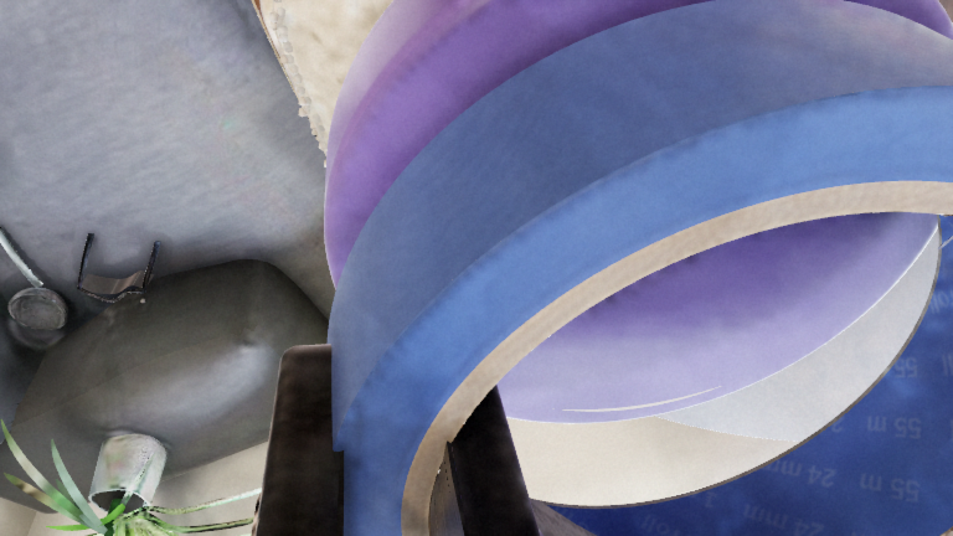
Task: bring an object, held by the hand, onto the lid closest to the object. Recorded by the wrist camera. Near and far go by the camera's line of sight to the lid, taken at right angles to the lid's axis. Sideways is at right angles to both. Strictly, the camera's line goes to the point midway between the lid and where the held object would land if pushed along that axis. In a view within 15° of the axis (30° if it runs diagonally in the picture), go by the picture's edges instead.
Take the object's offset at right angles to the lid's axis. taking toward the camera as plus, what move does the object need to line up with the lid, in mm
+8 mm
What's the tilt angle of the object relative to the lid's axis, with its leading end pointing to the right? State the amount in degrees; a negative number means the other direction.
-6
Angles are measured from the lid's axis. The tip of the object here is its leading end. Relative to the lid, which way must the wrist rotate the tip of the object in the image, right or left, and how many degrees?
Right, 6 degrees
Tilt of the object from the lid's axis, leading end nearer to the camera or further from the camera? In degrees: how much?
5° further
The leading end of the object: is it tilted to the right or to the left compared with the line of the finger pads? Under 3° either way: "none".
none
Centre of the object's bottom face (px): (676, 346)
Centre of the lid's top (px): (642, 251)
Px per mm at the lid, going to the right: 6.9
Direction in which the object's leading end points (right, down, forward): [-0.15, -0.60, 0.78]
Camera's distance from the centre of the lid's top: 10.6 cm
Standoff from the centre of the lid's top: 12 mm
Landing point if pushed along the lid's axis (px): (654, 286)
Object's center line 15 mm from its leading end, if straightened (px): (710, 437)
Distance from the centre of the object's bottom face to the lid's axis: 8 mm
